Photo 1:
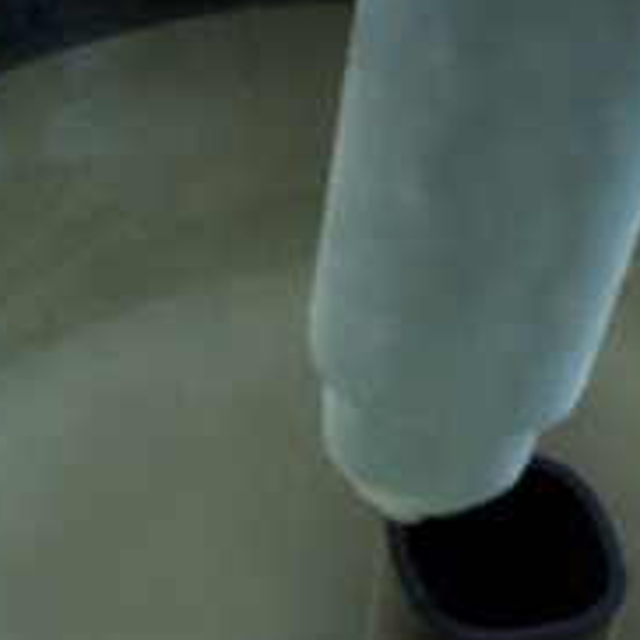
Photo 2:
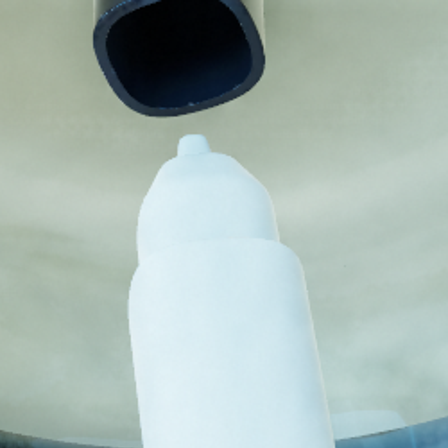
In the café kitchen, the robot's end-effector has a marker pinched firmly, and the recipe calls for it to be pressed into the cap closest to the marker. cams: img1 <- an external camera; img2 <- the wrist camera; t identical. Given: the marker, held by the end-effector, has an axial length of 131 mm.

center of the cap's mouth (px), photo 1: (504, 545)
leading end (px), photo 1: (403, 509)
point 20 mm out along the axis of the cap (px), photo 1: (540, 386)
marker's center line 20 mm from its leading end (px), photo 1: (439, 361)
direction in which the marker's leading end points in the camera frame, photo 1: [0.00, 0.59, 0.80]
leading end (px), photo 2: (192, 141)
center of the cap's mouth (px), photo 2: (179, 52)
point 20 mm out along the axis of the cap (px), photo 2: (181, 181)
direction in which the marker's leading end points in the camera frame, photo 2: [-0.03, -0.78, 0.62]
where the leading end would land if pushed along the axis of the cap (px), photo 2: (191, 108)
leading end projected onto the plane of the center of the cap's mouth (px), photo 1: (398, 548)
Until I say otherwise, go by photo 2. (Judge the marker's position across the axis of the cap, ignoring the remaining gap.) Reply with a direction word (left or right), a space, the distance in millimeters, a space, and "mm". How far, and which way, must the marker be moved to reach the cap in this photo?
left 1.2 mm
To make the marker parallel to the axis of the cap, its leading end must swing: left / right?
right
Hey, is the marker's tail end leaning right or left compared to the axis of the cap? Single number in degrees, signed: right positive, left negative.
+5
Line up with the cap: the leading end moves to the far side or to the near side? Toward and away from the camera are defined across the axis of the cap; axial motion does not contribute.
near side
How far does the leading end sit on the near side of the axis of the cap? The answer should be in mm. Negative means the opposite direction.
-8.2
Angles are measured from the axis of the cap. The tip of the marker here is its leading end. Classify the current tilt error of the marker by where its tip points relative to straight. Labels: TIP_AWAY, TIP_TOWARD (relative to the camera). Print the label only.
TIP_AWAY
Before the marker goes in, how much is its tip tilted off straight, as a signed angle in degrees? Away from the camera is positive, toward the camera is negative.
+2°
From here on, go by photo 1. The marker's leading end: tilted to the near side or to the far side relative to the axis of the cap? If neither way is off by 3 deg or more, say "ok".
far side
